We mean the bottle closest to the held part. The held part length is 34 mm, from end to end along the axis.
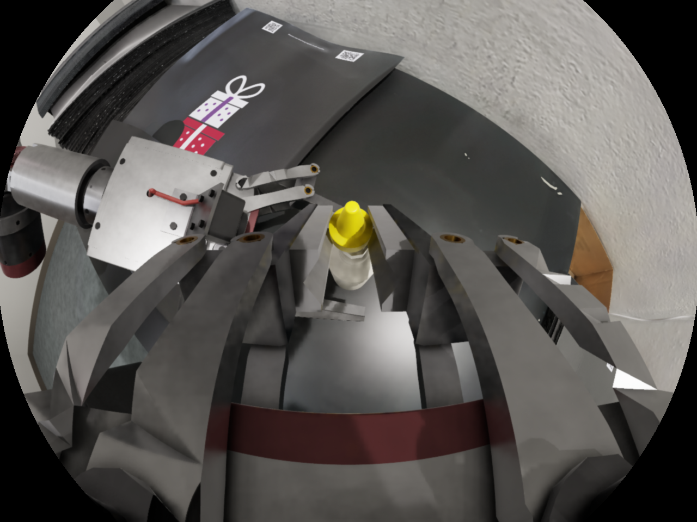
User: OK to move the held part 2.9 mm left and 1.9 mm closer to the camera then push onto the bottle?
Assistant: Not yet. That move goes the wrong way. Shift the held part 2.9 mm right and 1.9 mm closer to the camera. Then push it straight on.

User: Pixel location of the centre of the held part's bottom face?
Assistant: (350, 233)

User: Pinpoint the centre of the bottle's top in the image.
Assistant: (355, 241)

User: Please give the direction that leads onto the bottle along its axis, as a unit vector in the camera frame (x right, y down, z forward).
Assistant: [-0.01, 0.17, 0.98]

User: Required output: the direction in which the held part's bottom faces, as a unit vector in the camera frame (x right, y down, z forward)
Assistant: [-0.01, 0.17, 0.99]

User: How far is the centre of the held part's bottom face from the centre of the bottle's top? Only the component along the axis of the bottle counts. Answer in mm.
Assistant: Can't tell exactly from nearly end-on: roughly 0 to 12 mm. A side view would help.

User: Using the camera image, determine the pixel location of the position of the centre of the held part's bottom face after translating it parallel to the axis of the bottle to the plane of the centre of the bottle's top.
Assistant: (350, 237)

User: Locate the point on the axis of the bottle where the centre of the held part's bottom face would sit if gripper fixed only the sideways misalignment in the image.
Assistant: (355, 237)

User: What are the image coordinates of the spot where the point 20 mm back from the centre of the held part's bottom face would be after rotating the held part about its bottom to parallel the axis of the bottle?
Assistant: (351, 219)
